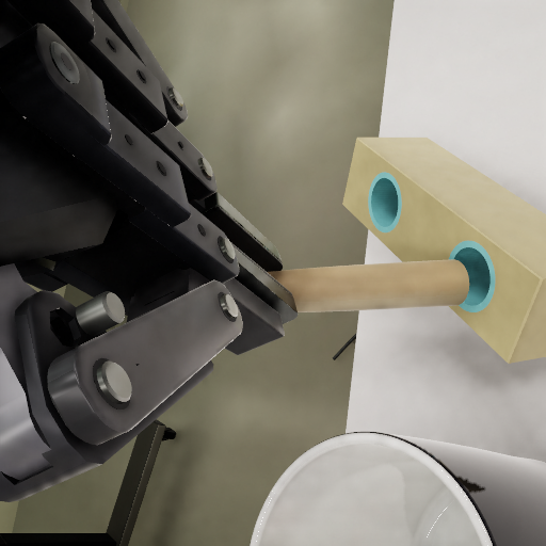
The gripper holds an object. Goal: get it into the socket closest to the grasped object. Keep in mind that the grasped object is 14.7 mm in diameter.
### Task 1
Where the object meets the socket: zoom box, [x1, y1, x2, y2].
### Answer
[280, 180, 530, 430]
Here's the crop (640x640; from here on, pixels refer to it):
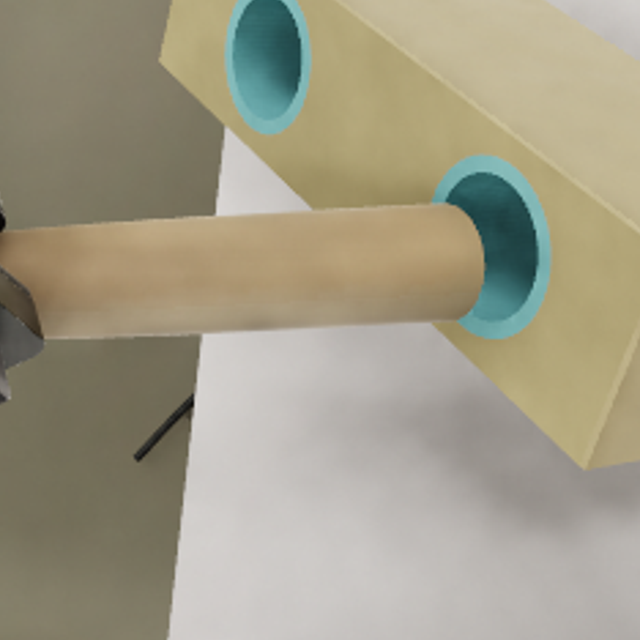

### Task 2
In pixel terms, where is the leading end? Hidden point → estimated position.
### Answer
(444, 262)

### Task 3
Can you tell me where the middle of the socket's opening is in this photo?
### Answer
(485, 247)

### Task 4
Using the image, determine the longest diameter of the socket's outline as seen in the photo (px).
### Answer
150

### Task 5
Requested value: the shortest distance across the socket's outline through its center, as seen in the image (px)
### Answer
100

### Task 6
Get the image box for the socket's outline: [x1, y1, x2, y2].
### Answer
[437, 172, 537, 321]

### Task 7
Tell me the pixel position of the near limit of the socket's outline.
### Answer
(537, 241)

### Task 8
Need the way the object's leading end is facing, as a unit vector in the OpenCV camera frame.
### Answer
[0.92, -0.04, 0.40]

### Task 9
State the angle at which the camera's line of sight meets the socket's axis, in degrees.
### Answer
50

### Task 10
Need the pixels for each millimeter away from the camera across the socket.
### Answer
5.3

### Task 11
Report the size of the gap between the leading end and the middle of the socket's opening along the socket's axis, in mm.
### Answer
5.6

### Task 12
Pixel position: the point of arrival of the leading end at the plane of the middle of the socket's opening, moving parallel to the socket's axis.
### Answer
(480, 258)

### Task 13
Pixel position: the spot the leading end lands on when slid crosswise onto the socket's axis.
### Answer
(449, 251)

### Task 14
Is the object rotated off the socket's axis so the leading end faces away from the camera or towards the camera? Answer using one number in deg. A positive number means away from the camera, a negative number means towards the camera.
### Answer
1

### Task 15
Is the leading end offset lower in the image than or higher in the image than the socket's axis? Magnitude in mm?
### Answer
1.4 mm lower

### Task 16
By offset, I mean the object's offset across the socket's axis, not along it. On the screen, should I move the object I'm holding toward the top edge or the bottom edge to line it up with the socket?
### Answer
top

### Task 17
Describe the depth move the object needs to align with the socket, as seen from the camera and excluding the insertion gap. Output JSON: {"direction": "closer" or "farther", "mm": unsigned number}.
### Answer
{"direction": "closer", "mm": 1.2}
